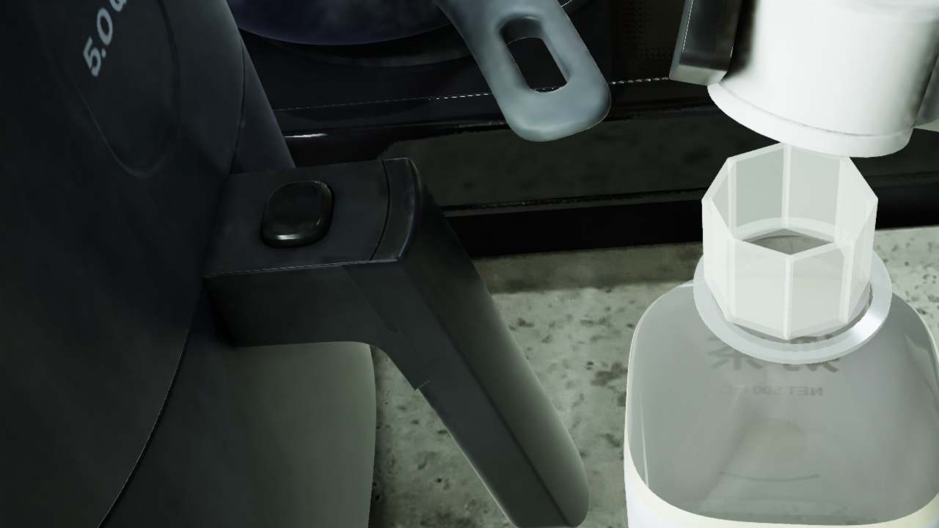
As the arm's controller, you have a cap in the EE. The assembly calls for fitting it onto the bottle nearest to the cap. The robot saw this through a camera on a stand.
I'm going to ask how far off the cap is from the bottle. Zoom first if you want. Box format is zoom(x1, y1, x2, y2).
zoom(549, 0, 939, 390)
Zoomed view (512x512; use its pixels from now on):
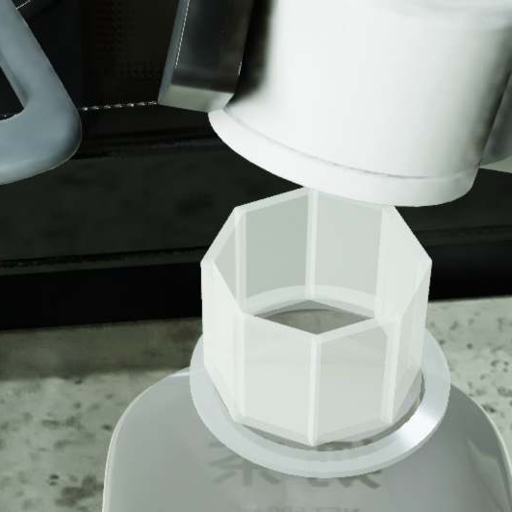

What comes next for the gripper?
Tilt the cap's rear end 14° left and 18° towards the camera, pivoting on its bottom. Shift the cap 2 mm left and 9 mm towards the camera. Then slide it straight on.
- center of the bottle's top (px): [313, 260]
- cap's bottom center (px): [338, 146]
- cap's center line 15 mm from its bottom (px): [375, 27]
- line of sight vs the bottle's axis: 45°
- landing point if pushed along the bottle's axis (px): [336, 207]
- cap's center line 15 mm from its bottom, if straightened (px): [342, 44]
